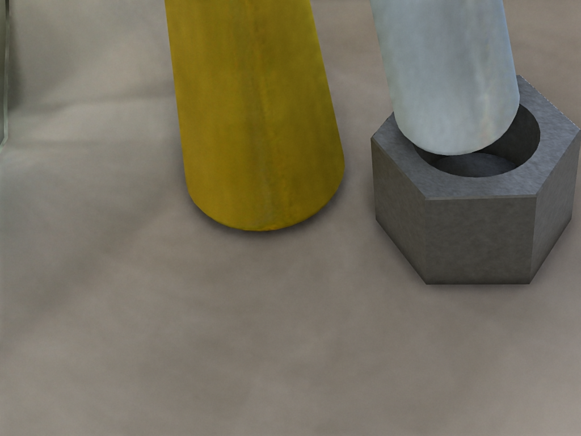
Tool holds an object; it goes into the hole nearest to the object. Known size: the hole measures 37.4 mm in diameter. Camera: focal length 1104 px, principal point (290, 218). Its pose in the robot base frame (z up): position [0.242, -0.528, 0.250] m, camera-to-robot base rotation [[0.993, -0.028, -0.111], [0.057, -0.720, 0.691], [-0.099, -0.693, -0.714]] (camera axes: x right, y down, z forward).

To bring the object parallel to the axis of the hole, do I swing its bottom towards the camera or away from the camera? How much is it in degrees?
towards, 6.3 degrees

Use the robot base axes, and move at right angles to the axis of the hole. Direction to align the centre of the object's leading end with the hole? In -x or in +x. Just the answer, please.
+x

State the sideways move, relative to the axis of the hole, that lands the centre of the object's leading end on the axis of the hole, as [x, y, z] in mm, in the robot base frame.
[4.9, -3.6, 0.0]

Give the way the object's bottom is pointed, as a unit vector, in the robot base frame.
[0.15, 0.10, -0.98]

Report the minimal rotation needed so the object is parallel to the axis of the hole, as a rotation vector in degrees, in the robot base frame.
[-6, 9, 0]

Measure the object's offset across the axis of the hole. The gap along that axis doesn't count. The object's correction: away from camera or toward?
Toward the camera.

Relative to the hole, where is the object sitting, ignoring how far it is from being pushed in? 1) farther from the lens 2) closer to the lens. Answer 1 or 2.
1

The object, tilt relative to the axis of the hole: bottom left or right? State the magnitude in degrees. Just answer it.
right, 8.1 degrees

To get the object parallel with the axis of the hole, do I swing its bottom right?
no

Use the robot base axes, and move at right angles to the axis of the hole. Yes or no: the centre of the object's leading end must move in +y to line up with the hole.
no
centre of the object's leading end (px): (457, 112)
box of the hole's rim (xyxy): [411, 92, 540, 177]
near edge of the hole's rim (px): (474, 177)
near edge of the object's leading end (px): (457, 156)
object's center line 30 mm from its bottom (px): (443, 37)
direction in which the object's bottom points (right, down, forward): [0.25, 0.61, 0.75]
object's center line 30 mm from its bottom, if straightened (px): (458, 28)
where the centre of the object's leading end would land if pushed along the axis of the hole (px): (457, 125)
